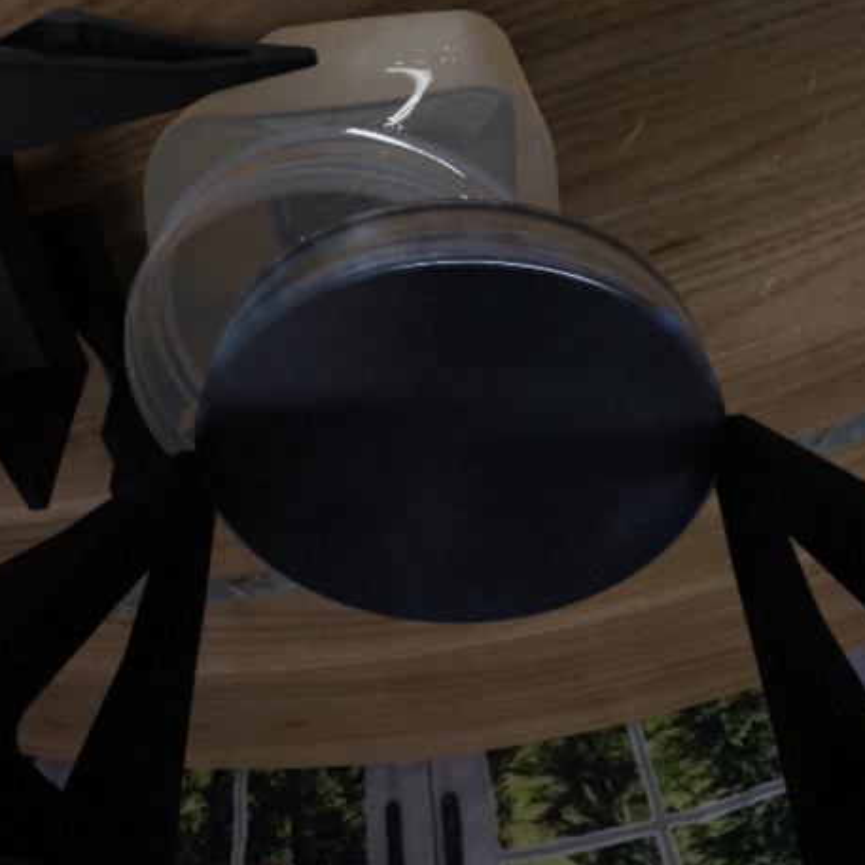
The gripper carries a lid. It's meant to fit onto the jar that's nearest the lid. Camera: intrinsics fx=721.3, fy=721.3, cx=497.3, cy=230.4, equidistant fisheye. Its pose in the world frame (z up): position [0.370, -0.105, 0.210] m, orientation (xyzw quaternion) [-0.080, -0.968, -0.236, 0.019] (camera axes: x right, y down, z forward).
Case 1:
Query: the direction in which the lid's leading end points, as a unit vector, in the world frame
[-0.02, -0.02, -1.00]

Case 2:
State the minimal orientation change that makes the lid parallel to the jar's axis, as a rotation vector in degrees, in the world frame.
[1, -1, 0]

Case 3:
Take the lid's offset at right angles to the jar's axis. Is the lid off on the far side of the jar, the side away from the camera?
Yes

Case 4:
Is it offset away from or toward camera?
Away

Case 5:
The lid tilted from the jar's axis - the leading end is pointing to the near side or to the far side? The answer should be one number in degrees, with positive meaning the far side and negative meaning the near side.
-1.2

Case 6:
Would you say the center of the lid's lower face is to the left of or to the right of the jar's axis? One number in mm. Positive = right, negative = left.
20.6

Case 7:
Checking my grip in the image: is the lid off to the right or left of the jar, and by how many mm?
Right, 20.6 mm

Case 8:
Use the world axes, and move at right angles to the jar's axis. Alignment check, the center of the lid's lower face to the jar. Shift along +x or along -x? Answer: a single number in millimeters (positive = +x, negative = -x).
19.1

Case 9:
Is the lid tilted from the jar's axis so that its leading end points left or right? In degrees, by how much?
Right, 0.7 degrees

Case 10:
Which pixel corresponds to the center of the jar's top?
x=341, y=397

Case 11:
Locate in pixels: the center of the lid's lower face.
x=460, y=424

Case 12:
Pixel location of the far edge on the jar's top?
x=345, y=540

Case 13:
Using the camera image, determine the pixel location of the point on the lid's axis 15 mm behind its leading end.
x=462, y=489

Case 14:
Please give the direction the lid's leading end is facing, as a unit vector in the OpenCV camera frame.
[-0.06, -0.47, 0.88]

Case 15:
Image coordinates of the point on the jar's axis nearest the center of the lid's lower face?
x=340, y=405

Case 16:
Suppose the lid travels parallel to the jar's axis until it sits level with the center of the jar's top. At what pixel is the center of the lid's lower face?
x=459, y=416
